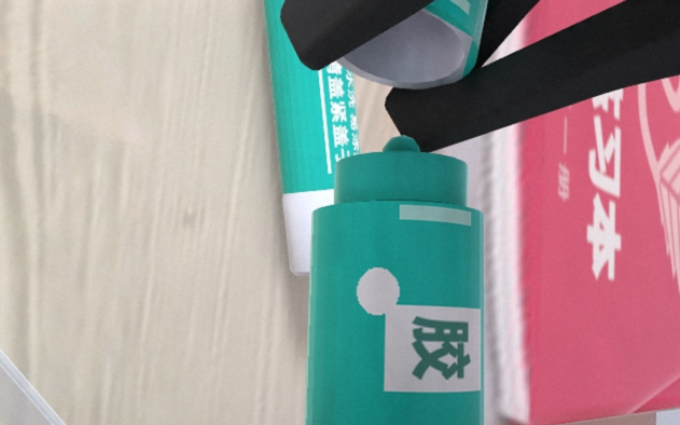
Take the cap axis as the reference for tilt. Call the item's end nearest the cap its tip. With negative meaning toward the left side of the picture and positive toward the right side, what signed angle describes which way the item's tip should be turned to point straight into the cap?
+11°
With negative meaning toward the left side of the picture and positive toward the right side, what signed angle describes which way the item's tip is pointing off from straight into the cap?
-11°
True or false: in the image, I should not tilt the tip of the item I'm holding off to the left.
True
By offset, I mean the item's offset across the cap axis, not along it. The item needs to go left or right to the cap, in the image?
Left
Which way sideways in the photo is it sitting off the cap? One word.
right
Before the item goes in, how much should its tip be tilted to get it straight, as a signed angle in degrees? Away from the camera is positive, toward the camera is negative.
+10°
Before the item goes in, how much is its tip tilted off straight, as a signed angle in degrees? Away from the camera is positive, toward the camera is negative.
-10°
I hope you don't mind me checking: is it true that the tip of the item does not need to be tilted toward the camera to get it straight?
Yes
